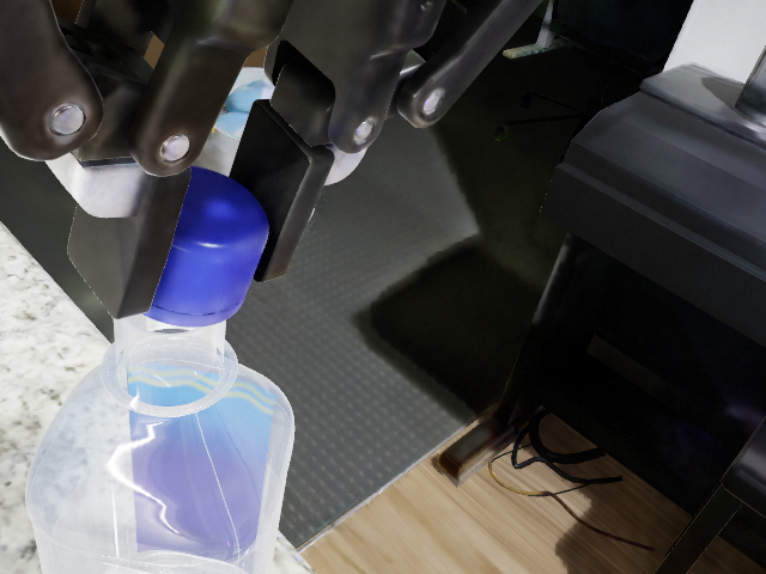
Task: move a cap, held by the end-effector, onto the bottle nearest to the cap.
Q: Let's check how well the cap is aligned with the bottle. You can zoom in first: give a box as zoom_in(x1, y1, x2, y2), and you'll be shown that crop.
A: zoom_in(20, 150, 260, 390)
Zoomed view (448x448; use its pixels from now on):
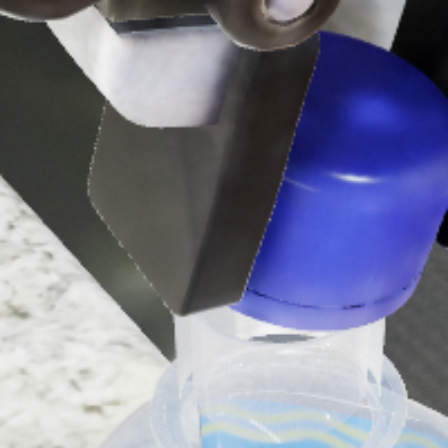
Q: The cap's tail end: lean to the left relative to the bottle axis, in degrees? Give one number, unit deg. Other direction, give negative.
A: -12
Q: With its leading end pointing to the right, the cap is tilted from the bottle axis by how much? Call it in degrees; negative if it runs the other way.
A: -12
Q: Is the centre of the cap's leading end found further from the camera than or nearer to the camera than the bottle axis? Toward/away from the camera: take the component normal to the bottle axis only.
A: further
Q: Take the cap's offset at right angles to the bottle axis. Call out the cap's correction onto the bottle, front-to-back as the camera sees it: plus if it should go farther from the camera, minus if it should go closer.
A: -0.9 mm
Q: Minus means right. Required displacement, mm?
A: 1.8 mm
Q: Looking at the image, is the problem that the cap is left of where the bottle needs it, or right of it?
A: It's right of it.
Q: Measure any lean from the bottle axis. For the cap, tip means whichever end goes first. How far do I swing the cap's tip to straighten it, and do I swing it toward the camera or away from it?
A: 4°, toward the camera
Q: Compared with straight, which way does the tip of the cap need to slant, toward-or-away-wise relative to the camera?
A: Toward the camera
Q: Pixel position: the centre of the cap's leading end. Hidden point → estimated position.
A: (297, 239)
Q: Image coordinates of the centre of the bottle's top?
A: (281, 283)
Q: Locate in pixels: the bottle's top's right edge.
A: (387, 282)
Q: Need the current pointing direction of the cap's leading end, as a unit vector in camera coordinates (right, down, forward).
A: [-0.40, 0.70, 0.59]
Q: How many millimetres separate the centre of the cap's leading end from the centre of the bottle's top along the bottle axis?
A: 6.2 mm
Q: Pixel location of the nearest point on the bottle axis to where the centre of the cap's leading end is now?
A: (281, 244)
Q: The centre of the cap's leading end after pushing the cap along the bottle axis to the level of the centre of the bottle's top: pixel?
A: (296, 278)
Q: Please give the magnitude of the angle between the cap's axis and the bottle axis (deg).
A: 13°
